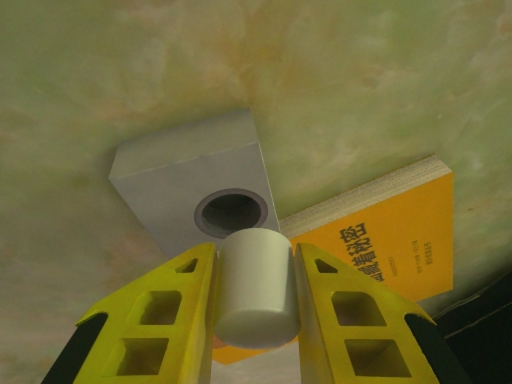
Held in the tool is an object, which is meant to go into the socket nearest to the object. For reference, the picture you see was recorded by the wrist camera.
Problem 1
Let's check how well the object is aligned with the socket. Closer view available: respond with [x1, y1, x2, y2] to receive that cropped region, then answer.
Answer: [150, 100, 430, 380]
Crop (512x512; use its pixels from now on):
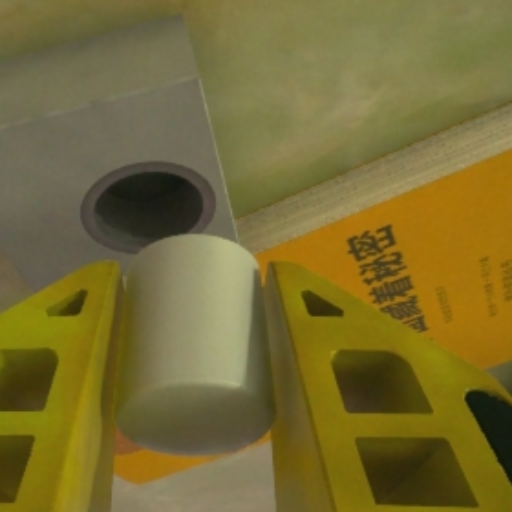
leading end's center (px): [193, 279]
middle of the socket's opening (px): [149, 211]
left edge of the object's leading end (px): [127, 282]
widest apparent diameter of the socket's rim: 110 px
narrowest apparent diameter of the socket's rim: 74 px
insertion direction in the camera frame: [-0.15, -0.68, 0.72]
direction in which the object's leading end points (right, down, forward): [0.00, -0.66, 0.75]
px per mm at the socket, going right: 4.3
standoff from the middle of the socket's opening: 29.6 mm
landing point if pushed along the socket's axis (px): [173, 167]
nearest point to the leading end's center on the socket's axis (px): [163, 323]
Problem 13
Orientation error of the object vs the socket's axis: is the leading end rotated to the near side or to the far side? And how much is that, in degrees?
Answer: 2.9° to the far side
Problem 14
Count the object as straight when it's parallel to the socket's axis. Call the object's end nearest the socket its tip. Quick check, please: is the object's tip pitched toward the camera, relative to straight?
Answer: No
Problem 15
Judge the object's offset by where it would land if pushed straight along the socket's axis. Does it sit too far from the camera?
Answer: No.
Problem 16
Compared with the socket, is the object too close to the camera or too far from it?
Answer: Too close
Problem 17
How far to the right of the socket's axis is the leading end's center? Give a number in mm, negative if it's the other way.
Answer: 6.9
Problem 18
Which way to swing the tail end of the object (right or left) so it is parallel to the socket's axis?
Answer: right
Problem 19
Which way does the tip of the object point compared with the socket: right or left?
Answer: Right
